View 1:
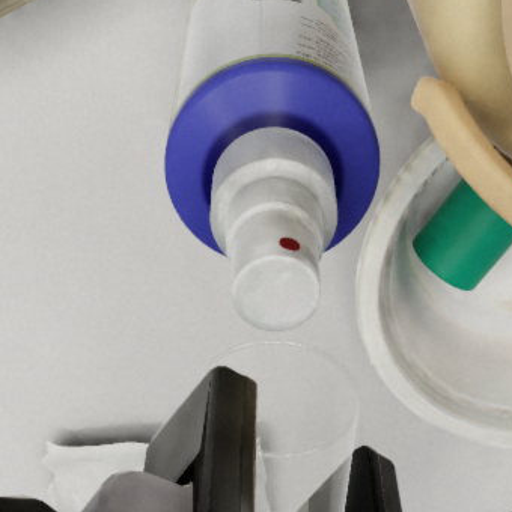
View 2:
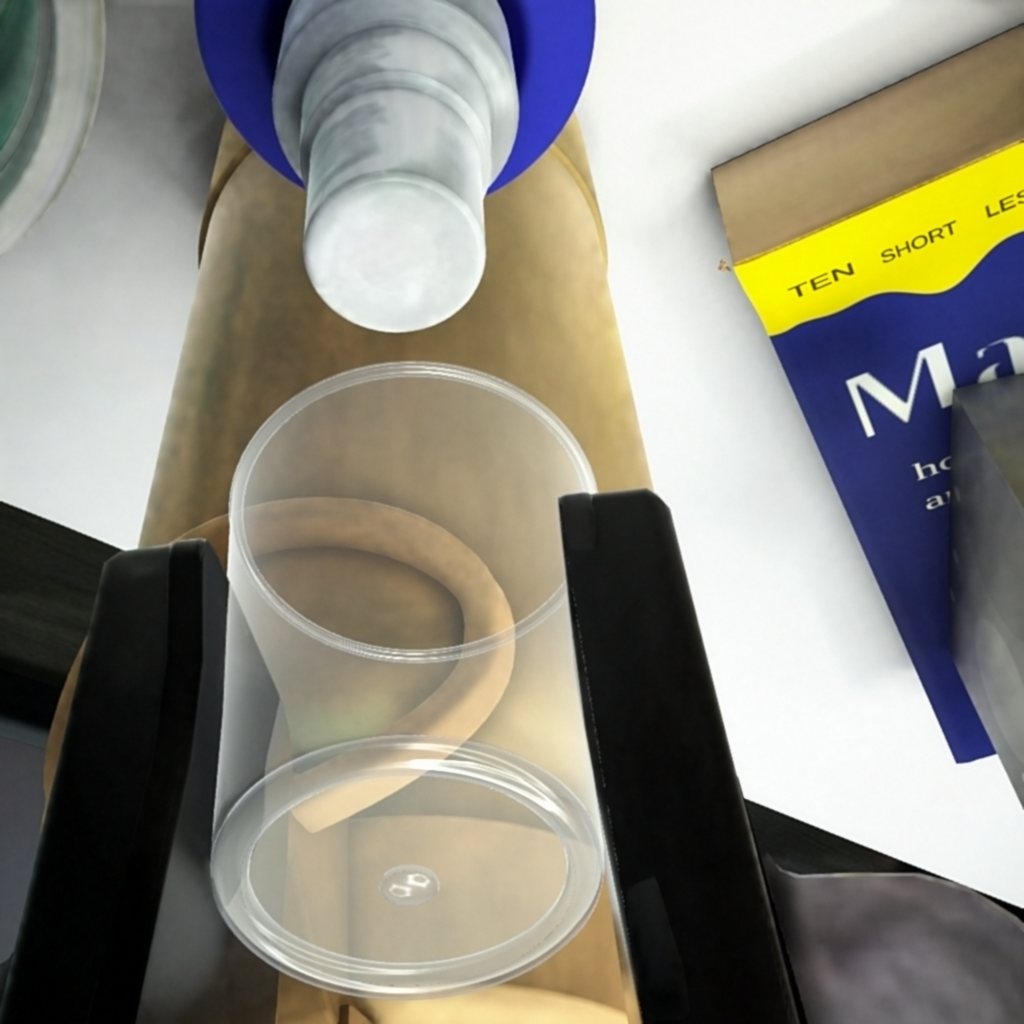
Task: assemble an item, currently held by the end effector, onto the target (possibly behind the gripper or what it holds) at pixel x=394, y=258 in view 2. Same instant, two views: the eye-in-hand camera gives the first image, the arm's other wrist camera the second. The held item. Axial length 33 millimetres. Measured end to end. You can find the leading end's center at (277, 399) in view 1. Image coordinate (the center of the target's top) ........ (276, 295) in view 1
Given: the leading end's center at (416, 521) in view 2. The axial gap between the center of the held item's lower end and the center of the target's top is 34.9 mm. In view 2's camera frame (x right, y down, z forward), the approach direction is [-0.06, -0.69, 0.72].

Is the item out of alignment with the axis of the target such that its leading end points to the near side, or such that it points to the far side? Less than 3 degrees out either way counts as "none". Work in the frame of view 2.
Far side
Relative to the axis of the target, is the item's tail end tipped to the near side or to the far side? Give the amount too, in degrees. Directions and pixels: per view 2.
8 degrees to the near side
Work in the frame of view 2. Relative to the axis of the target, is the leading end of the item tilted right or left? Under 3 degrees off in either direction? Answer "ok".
ok
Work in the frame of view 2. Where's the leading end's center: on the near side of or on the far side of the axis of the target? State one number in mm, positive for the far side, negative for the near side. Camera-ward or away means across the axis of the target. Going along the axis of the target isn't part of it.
1
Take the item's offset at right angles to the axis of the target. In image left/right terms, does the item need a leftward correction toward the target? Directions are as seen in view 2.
Yes
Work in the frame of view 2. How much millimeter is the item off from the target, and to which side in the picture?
2 mm to the right
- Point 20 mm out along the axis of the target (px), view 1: (278, 356)
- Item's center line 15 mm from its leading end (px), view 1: (271, 467)
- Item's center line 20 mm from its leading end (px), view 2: (412, 712)
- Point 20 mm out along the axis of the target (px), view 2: (393, 387)
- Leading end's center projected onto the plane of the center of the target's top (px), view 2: (413, 268)
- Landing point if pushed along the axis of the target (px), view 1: (273, 286)
